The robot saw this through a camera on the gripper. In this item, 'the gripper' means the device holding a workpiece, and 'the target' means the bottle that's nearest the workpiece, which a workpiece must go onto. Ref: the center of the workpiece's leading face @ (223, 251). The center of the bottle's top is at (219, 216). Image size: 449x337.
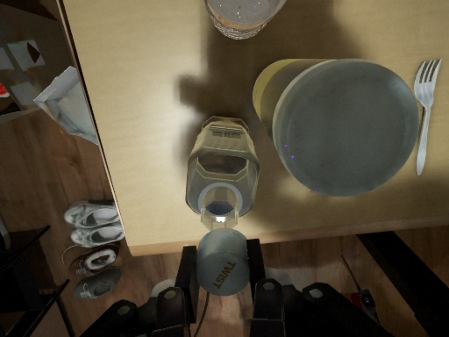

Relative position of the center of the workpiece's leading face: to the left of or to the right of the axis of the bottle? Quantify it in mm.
Right, 4 mm

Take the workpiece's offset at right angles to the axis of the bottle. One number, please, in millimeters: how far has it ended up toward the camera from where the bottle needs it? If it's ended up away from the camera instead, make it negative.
-10 mm

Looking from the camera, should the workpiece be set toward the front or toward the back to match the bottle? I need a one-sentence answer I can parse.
It should be set toward the front.

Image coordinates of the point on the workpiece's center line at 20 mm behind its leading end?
(223, 273)

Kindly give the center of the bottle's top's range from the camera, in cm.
20.1 cm

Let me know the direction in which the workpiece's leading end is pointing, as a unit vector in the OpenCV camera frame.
[0.01, -0.32, 0.95]

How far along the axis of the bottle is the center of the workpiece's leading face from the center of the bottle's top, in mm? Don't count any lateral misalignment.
23 mm

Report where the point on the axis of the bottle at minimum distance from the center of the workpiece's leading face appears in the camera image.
(218, 235)

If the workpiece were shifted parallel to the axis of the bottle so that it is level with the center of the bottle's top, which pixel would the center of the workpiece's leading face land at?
(224, 230)
